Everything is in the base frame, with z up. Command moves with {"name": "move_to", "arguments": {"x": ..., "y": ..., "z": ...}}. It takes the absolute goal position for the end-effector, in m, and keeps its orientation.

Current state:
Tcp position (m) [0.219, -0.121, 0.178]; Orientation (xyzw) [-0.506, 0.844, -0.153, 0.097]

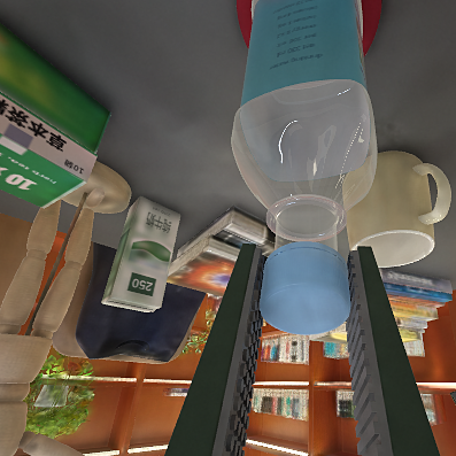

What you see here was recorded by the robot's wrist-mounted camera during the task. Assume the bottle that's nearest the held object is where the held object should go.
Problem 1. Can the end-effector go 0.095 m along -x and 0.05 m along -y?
{"name": "move_to", "arguments": {"x": 0.124, "y": -0.171, "z": 0.178}}
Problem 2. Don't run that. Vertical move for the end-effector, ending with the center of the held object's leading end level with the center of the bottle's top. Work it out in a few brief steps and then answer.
Now at [0.219, -0.121, 0.178]
Move by [0.000, 0.000, -0.023]
x: 0.219 + 0.000 = 0.219
y: -0.121 + 0.000 = -0.121
z: 0.178 - 0.023 = 0.155
So: {"name": "move_to", "arguments": {"x": 0.219, "y": -0.121, "z": 0.155}}
